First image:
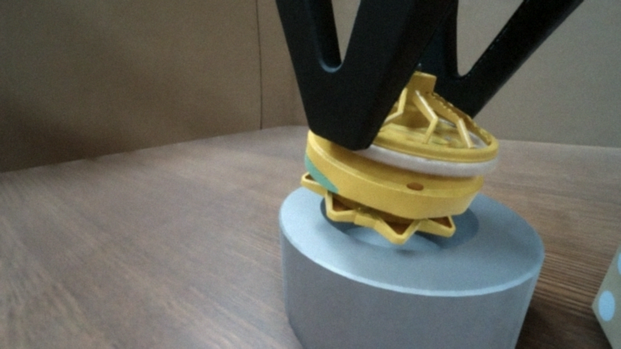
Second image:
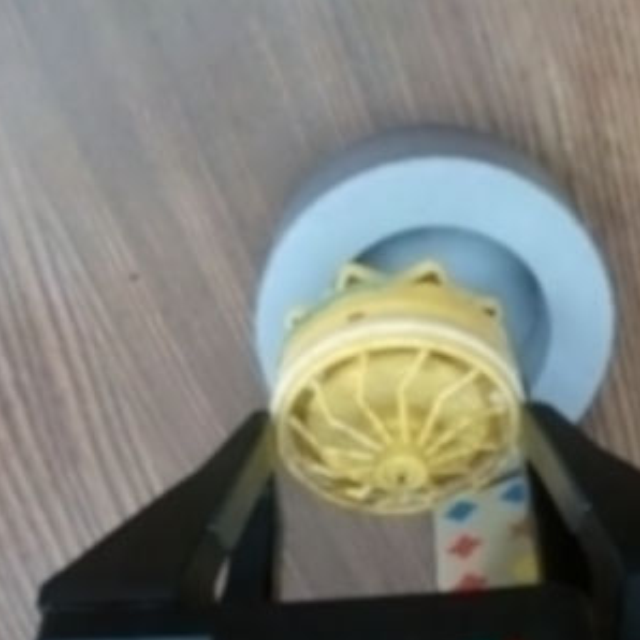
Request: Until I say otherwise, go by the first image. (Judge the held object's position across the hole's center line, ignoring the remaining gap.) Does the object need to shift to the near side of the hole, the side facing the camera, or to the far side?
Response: far
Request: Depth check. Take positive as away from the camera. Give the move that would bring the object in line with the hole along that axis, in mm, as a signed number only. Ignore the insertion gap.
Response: +7.2
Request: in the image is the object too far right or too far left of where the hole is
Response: too far left
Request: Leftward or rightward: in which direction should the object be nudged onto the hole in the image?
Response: Rightward
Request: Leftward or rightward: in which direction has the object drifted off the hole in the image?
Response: Leftward
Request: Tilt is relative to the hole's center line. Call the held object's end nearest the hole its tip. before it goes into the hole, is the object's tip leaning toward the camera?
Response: no
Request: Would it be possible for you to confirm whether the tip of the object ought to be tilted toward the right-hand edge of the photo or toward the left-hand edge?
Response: It ought to be tilted toward the right-hand edge.
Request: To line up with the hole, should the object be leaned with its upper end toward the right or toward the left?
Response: Its upper end should be leaned toward the left.
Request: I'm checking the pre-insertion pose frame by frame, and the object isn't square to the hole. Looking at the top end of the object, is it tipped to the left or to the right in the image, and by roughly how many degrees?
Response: To the right, about 13°
